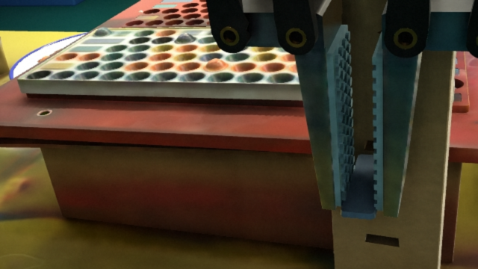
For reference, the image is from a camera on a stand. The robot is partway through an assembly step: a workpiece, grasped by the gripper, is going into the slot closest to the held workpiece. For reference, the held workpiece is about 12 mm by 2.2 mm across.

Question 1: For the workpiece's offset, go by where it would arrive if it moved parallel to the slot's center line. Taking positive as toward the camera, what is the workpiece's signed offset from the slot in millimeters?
-2.6 mm
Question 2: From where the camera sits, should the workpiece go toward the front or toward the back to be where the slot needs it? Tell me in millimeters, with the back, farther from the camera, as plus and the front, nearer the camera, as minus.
-2.6 mm
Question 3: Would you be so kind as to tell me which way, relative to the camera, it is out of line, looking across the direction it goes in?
Away from the camera
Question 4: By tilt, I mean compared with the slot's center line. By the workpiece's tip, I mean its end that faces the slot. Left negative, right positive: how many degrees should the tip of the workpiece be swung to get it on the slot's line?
2°
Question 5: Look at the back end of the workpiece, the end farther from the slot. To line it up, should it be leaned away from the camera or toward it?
Toward it
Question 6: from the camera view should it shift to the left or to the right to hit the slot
to the right
